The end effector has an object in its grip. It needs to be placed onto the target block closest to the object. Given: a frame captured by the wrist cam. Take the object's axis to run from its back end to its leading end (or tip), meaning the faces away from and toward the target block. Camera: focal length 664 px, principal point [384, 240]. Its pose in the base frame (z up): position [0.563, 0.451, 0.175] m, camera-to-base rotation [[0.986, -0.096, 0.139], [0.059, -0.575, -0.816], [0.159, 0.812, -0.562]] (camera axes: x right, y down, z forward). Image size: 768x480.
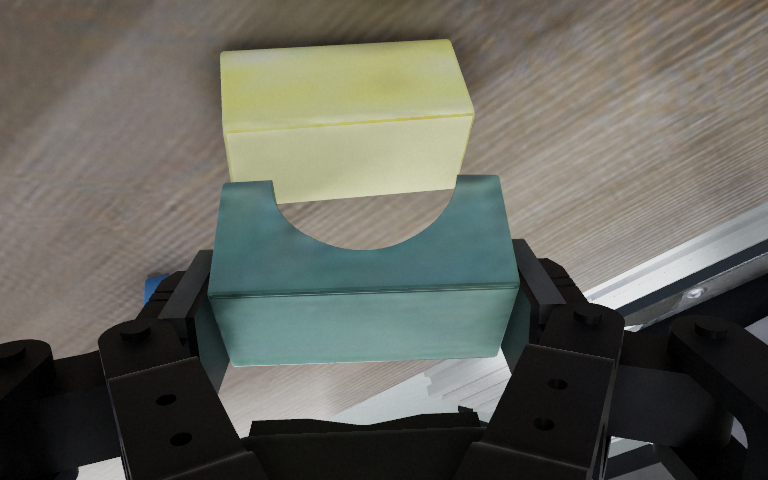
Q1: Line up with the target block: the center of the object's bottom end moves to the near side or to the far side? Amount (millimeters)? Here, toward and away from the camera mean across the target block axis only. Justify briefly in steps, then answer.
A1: Leading end at [361, 220], target block at [350, 164]
Gap along the axis ≈ 17.5 mm
Pushed straight on, it lands at [351, 164]
Its miss has a component of 0.4 px to the far side
Scale that way ≈ 2.64 px/mm
Offset = 0.4 / 2.64 = 0.2 mm
So: near side, 0.2 mm
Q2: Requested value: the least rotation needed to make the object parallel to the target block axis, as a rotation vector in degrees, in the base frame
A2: [3, 7, 0]
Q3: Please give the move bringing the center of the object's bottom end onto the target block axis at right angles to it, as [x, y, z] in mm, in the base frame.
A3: [-0.3, 0.1, 0.0]
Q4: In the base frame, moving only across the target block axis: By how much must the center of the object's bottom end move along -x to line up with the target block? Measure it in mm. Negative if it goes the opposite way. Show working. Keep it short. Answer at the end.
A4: Move right ≈ -0.3 mm, along [0.99, 0.13, 0.00]
Move to the far side ≈ -0.2 mm, along [0.13, -0.99, 0.00]
x: -0.3 × 0.99 + -0.2 × 0.13 = -0.3 mm
So: +0.3
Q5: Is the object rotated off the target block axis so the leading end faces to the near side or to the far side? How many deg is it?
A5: far side, 4 degrees
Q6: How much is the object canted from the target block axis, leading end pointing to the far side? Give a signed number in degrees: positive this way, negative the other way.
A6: +4
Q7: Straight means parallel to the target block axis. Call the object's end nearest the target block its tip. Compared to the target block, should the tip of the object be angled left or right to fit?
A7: Left.
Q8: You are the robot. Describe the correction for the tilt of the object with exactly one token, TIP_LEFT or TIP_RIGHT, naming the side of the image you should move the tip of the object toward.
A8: TIP_LEFT
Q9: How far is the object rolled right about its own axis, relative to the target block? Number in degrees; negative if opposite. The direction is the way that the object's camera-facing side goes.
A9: -3
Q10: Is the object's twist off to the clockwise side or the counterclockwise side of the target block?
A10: counterclockwise
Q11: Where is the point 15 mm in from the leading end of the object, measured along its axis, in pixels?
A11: [362, 272]
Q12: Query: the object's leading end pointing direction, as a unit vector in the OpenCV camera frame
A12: [-0.04, -0.79, 0.61]
